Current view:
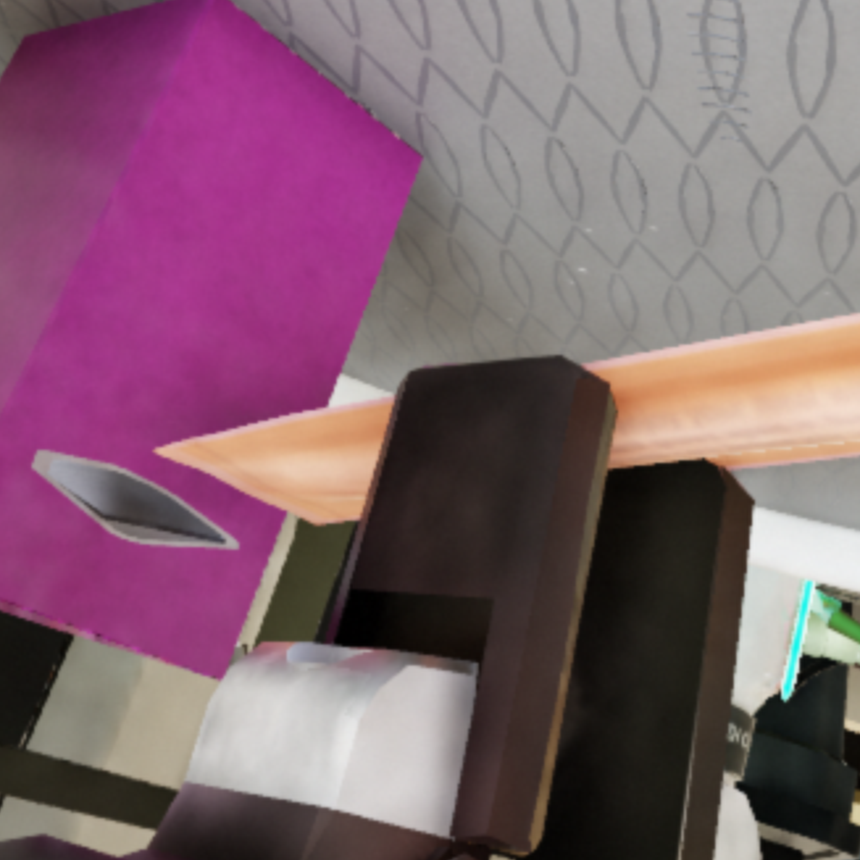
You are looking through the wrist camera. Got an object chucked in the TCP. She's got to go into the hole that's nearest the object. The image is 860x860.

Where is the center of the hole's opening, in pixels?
(140, 511)
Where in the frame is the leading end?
(238, 487)
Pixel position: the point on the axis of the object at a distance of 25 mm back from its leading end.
(396, 464)
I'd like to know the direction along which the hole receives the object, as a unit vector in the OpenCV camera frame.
[-0.76, 0.08, 0.65]
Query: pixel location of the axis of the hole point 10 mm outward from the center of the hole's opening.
(188, 519)
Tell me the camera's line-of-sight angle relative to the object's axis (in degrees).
41
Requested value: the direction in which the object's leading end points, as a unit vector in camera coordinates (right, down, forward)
[-0.80, 0.25, 0.55]
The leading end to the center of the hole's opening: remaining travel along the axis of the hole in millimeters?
16.7 mm
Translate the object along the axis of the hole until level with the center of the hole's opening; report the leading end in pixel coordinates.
(156, 475)
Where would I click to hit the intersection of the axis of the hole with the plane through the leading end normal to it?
(222, 526)
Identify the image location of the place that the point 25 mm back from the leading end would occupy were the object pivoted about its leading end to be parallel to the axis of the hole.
(384, 510)
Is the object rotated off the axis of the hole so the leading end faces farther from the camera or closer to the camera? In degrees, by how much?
2 degrees closer
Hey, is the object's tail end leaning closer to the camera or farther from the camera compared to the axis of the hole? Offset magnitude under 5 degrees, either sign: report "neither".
neither
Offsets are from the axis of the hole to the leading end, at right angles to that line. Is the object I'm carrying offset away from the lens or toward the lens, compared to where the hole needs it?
It's offset away from the lens.
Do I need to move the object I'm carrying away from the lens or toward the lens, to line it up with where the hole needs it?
I need to move it toward the lens.
